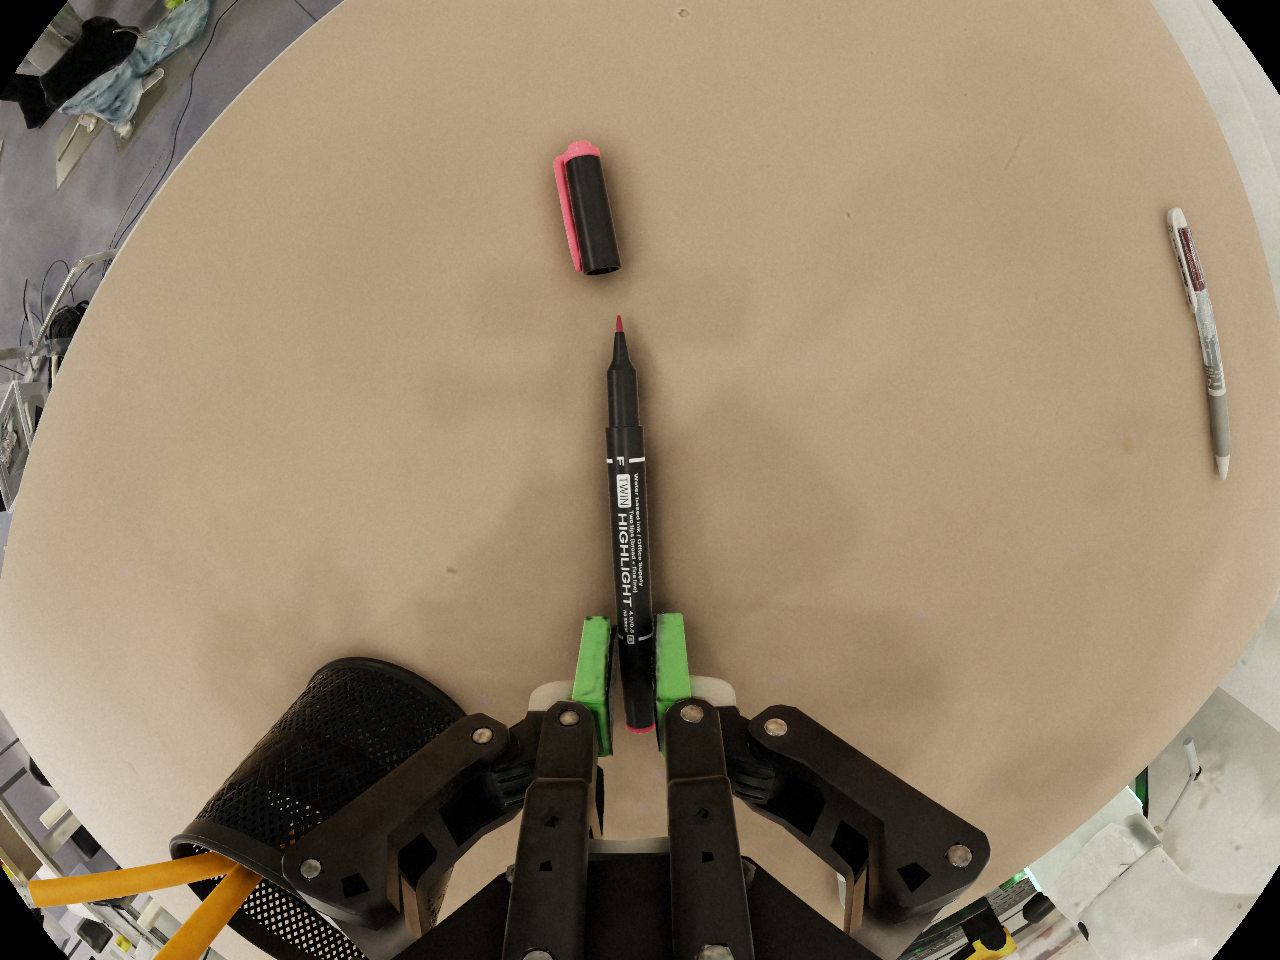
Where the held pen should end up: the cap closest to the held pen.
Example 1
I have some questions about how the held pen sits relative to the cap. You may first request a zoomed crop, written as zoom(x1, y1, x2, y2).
zoom(490, 210, 680, 400)
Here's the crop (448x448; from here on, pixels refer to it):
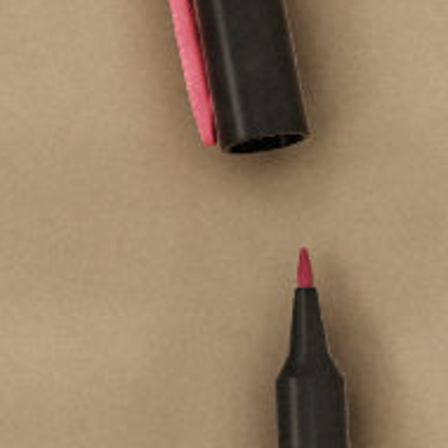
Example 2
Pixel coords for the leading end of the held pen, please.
[303, 247]
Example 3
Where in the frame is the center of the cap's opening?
[265, 143]
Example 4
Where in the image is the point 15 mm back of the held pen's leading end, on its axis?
[309, 372]
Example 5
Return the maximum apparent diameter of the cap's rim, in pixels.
76
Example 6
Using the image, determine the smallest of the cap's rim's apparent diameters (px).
14
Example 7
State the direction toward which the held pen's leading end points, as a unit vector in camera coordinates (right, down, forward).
[-0.05, -0.99, -0.12]
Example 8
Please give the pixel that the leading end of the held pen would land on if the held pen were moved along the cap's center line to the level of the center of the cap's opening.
[284, 145]
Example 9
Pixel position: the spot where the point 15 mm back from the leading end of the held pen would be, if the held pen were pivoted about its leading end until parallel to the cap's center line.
[326, 371]
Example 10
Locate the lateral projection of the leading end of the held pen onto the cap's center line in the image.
[284, 248]
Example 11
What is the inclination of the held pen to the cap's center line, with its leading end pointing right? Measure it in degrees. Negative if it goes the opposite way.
8
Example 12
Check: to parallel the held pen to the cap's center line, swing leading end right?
no
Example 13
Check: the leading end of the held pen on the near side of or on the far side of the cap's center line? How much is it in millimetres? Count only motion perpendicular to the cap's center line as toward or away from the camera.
3 mm to the far side
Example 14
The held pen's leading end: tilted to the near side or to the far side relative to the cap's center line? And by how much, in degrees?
6° to the far side
